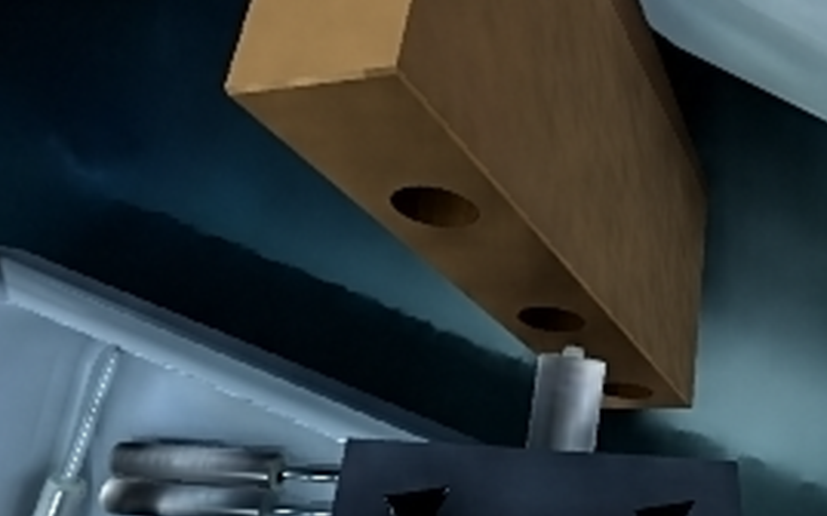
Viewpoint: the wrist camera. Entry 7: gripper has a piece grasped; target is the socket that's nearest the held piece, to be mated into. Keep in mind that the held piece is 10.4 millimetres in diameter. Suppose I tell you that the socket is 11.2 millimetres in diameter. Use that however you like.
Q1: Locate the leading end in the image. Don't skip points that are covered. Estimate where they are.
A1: [574, 346]
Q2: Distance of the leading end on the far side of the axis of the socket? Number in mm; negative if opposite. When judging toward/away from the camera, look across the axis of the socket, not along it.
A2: -4.4
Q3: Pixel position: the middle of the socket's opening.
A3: [551, 319]
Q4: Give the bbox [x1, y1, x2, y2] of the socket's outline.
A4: [517, 307, 585, 331]
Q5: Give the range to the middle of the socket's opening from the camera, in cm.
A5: 15.4 cm
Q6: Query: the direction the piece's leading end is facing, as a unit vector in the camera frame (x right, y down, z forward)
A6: [0.13, -0.98, 0.13]
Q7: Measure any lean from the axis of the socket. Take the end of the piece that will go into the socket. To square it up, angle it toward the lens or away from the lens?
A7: Away from the lens
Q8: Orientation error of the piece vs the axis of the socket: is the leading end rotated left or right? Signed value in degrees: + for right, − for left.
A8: 1
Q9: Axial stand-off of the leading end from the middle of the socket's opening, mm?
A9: 5.5 mm
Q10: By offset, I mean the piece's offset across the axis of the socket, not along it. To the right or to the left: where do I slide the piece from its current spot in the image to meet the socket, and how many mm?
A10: To the left, 4.2 mm
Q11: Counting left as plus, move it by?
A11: 4.2 mm
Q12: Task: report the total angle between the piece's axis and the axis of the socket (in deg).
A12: 15
